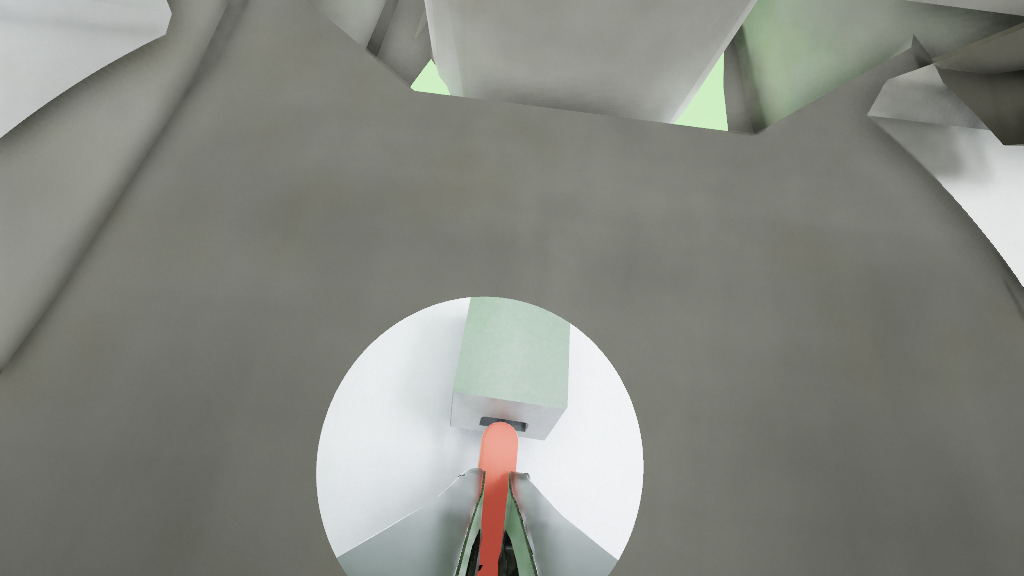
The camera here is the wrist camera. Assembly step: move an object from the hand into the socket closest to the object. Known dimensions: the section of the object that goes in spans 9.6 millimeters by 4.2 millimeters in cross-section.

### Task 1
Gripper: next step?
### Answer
Swing the object's tail end 11 degrees closer to the camera, pivoting on its leading end. Shift the object 3 mm farther from the camera. Then slide it straight in.

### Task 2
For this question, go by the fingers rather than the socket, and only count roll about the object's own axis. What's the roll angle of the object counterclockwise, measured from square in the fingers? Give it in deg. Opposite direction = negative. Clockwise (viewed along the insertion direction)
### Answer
-5

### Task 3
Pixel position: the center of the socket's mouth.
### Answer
[503, 424]

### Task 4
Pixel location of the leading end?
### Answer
[501, 422]

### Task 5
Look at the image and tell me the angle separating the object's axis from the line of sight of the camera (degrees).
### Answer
82

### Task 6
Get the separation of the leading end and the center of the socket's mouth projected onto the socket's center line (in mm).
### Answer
1

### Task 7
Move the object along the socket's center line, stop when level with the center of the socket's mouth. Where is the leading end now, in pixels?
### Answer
[501, 419]
